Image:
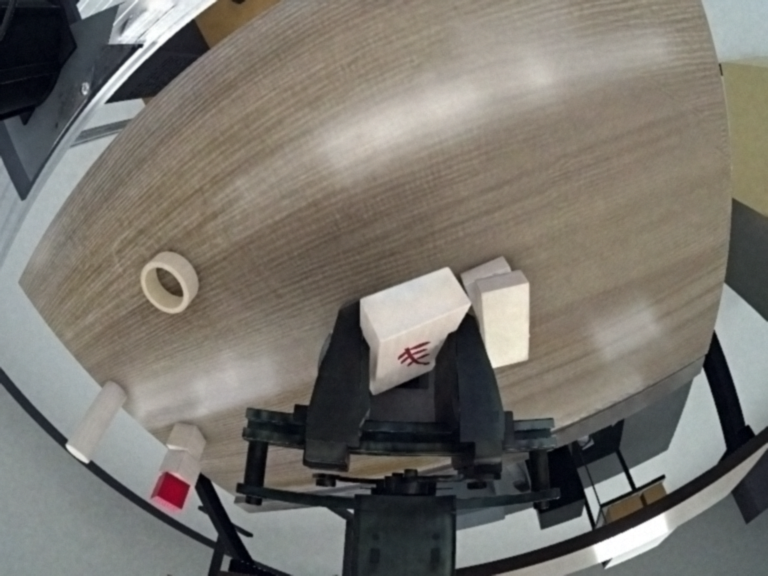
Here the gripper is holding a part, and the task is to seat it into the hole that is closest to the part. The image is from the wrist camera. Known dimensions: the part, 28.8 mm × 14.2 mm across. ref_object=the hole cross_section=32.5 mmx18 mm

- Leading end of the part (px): x=396, y=368
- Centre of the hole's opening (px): x=392, y=368
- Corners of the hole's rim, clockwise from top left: x=356, y=346, x=428, y=351, x=428, y=389, x=353, y=385
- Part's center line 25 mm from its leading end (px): x=403, y=347
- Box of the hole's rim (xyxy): [353, 346, 428, 389]
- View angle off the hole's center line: 19 degrees
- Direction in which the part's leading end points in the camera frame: [-0.06, 0.52, 0.85]
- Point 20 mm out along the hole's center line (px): x=396, y=351
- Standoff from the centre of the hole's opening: 1.7 mm
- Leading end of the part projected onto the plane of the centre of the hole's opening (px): x=396, y=369
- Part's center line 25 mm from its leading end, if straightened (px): x=403, y=347
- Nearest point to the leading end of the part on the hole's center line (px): x=392, y=366
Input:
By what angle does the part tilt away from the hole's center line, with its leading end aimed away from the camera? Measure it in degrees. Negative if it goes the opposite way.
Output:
1
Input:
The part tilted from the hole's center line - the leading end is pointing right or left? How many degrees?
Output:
0 degrees
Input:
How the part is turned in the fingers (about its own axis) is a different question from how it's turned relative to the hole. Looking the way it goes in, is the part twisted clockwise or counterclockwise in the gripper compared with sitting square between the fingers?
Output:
It's twisted counterclockwise in the gripper.
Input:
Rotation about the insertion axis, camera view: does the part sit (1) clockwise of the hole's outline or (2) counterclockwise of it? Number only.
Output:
2
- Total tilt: 1 degree
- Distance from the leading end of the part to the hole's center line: 2.0 mm
